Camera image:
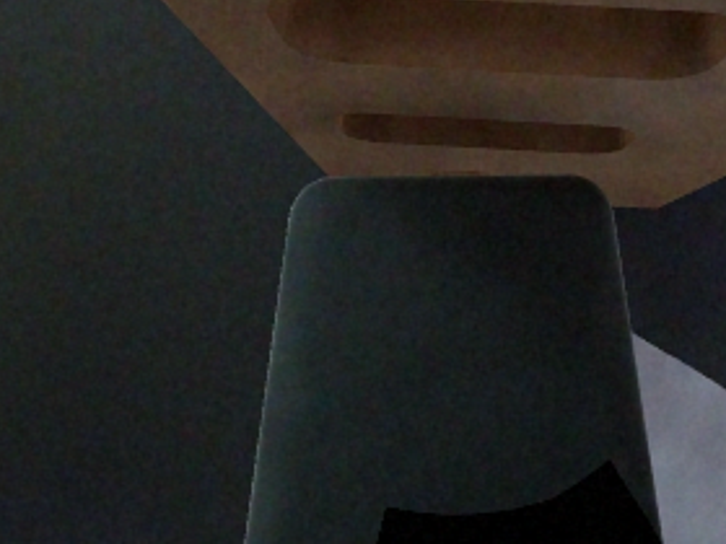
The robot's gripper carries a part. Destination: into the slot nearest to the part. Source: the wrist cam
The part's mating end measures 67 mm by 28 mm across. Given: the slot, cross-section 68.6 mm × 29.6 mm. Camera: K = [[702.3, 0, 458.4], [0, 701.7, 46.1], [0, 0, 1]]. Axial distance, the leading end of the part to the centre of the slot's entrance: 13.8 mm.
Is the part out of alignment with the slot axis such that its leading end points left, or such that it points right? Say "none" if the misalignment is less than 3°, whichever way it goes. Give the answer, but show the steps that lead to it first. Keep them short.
Leading end at [451, 189]
50 mm back along its center line: [453, 447]
If it were straight, that would be at [437, 445]
The difference has a component of 17.1 px right
At about 5.33 px/mm, that's 17.1 / 5.33 = 3.2 mm
Its tail end leans asin(3.2 / 50) = 4° that way, so its leading end points left
Final answer: Left
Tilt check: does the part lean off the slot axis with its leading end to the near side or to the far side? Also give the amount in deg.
16° to the far side
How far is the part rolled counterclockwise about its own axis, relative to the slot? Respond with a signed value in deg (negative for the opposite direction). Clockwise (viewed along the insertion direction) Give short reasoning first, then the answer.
Across its leading end, its midline runs from [318, 190] to [584, 187]
Matched to the slot, that would run from [318, 189] to [583, 188]
So it's rolled about 1° counterclockwise
Final answer: 1
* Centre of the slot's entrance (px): [483, 135]
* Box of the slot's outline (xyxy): [327, 110, 646, 155]
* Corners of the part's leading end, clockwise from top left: [311, 170], [591, 167], [578, 206], [325, 208]
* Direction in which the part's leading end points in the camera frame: [-0.01, -0.80, 0.59]
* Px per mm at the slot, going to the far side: 1.0
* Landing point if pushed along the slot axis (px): [455, 128]
